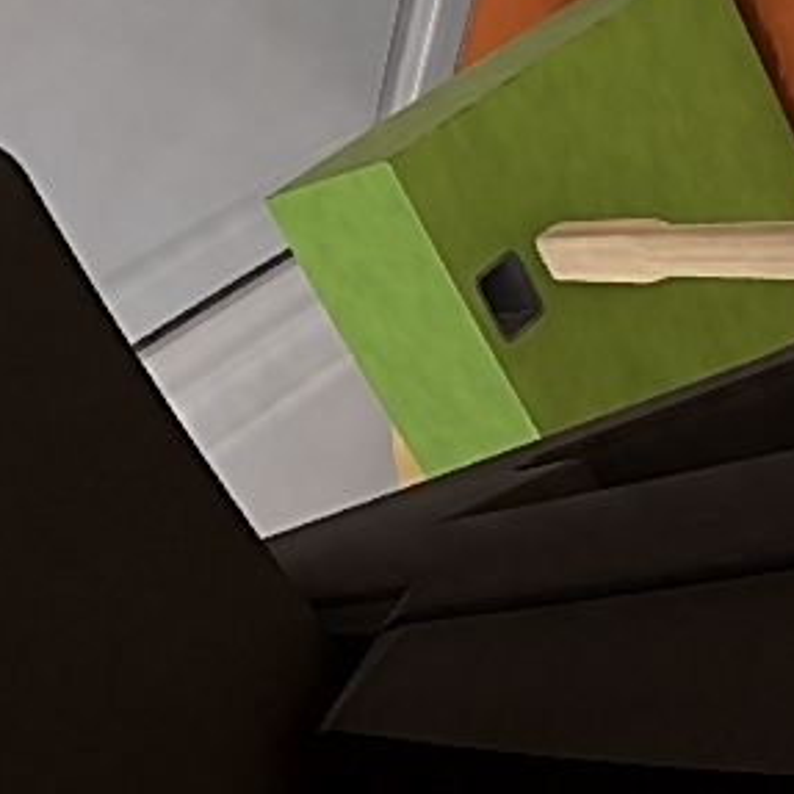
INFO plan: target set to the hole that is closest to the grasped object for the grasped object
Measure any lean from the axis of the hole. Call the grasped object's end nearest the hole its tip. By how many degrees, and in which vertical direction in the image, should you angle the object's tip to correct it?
5° down
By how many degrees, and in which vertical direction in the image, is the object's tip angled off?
5° up
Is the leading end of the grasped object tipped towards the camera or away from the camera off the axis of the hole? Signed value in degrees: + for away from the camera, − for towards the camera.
15
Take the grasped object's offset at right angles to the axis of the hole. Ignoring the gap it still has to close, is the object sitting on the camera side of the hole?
Yes
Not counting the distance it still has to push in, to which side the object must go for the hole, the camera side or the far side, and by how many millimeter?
To the far side, 1 mm.
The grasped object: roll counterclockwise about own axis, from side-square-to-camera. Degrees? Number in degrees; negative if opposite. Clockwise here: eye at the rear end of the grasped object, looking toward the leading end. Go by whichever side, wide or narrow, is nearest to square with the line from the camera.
30
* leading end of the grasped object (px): (556, 251)
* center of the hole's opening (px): (510, 296)
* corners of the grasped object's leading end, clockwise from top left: (529, 239), (559, 219), (582, 262), (552, 282)
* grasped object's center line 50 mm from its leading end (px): (758, 249)
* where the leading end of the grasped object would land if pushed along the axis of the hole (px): (497, 261)
